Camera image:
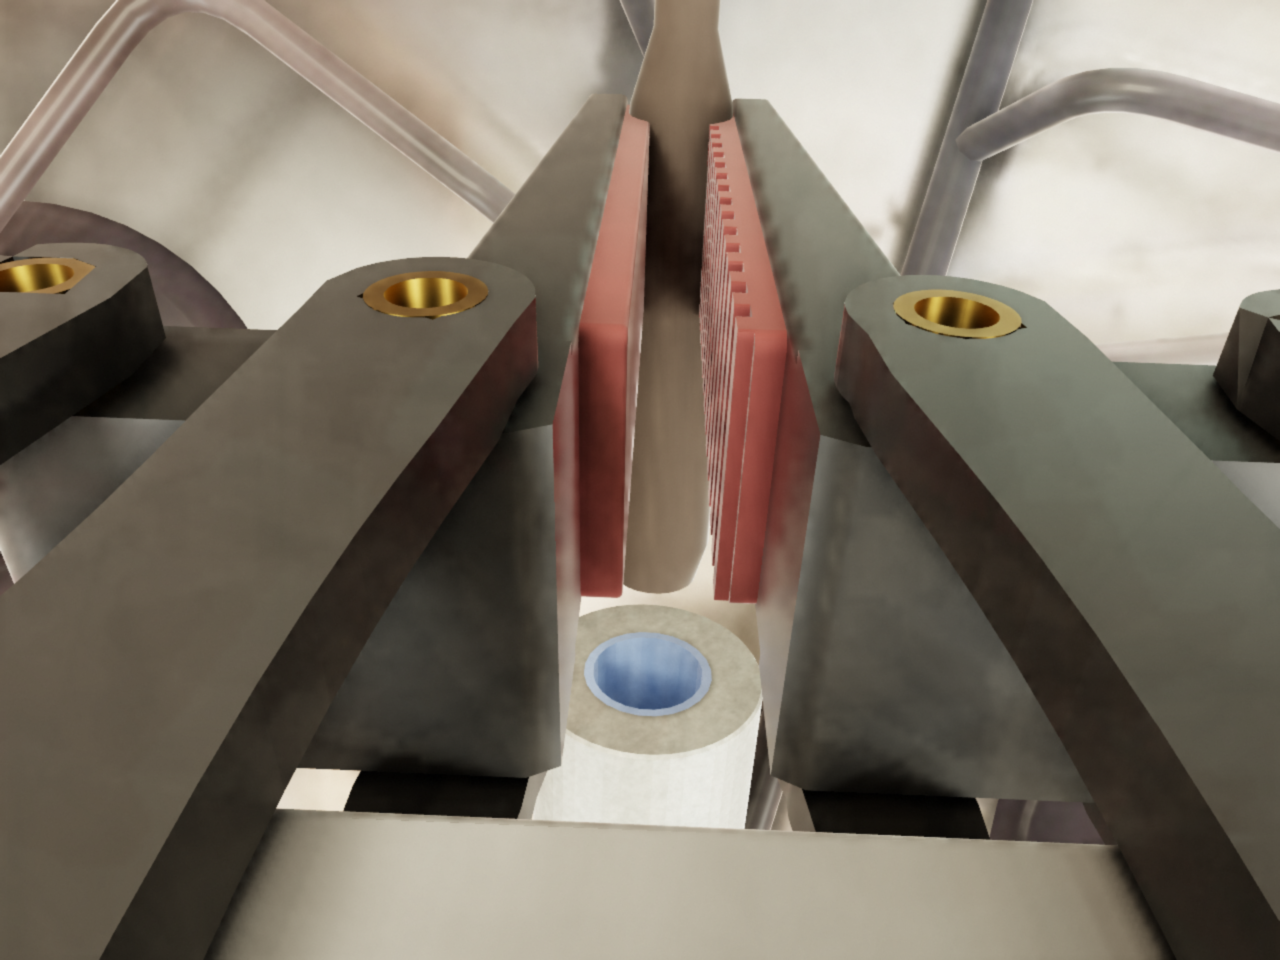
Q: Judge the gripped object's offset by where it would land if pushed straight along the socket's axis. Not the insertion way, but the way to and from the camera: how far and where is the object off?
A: 2.0 mm too far from the camera

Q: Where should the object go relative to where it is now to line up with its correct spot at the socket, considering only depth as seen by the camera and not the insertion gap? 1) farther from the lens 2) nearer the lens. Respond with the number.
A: 2

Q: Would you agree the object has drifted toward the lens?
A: No

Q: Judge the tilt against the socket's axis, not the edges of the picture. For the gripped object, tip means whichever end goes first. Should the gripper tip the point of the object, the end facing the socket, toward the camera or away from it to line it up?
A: Away from it

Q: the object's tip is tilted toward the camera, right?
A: yes

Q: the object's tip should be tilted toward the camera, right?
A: no
